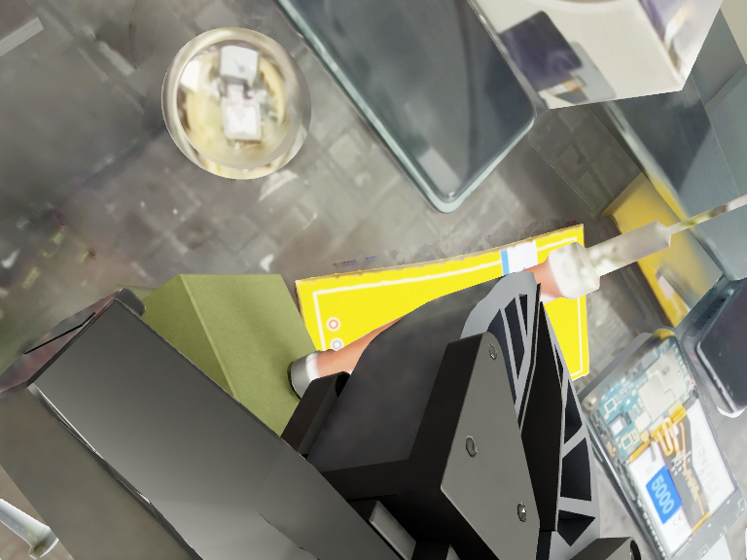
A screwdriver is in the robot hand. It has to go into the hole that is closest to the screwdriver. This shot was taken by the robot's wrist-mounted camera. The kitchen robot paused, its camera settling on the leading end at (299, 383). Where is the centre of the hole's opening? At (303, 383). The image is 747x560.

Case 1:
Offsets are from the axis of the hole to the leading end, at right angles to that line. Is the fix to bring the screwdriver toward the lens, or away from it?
Away from the lens, 3.3 mm.
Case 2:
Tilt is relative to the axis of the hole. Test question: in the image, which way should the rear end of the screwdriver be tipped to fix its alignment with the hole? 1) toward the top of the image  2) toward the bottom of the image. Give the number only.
1
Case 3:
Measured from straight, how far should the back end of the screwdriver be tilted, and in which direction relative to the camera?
5°, away from the camera
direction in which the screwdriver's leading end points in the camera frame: [-0.82, 0.39, 0.42]
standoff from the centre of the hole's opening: 0.08 cm
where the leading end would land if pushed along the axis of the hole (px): (297, 384)
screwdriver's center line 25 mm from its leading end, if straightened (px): (361, 349)
